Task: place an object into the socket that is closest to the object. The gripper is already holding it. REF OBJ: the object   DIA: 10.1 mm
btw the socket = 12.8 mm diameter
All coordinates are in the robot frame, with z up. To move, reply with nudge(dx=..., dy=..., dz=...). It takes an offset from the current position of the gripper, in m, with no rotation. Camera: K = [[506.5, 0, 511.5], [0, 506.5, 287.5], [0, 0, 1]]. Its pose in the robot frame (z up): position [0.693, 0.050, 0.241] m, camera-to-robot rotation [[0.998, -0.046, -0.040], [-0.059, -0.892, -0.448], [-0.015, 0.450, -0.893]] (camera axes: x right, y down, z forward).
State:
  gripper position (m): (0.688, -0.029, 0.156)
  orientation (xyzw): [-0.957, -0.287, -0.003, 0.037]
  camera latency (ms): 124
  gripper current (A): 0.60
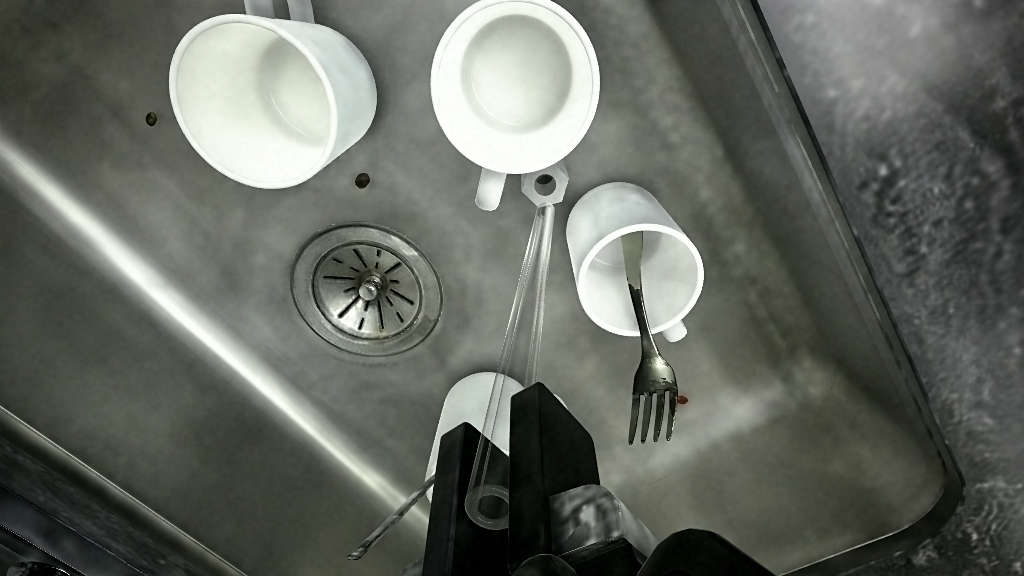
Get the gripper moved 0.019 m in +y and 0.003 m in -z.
nudge(dx=0.000, dy=0.019, dz=-0.003)
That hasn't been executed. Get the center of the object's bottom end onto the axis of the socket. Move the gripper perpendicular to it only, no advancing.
nudge(dx=0.001, dy=0.008, dz=0.000)
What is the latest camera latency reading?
124 ms
